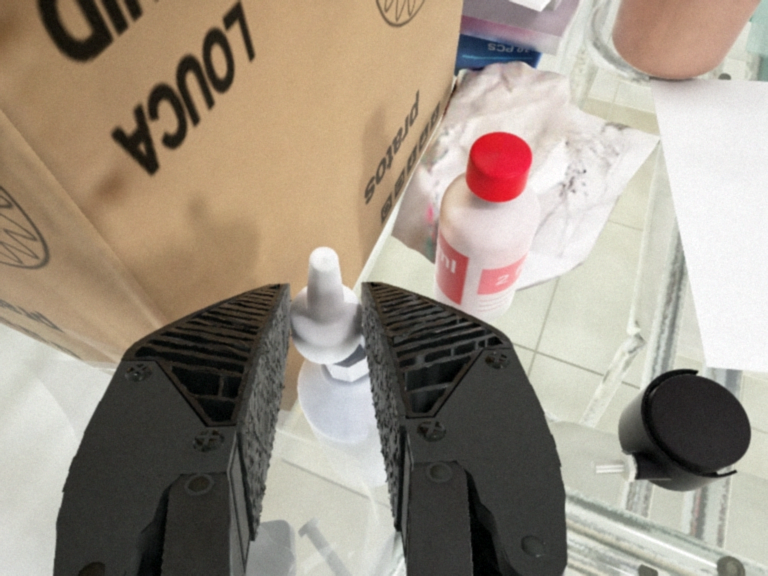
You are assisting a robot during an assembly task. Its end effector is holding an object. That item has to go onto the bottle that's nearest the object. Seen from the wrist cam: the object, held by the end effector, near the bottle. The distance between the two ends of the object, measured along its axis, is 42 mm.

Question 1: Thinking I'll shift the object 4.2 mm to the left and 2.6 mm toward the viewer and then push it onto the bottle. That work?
Not yet. That move goes the wrong way. Swing the object's back end 5 degrees to the left and 5 degrees away from the viewer, pivoting on its bottom. Shift the object 4.2 mm to the right and 2.6 mm toward the viewer. Then push it straight on.
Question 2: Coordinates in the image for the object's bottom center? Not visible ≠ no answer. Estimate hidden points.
(326, 332)
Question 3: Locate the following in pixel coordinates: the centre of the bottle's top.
(345, 343)
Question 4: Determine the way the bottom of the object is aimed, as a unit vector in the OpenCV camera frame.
[-0.07, 0.45, 0.89]
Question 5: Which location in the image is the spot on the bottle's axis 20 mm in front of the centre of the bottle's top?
(337, 311)
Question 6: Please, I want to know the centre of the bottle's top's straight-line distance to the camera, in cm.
16.0 cm
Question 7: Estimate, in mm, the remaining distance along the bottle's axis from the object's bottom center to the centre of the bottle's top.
4.8 mm
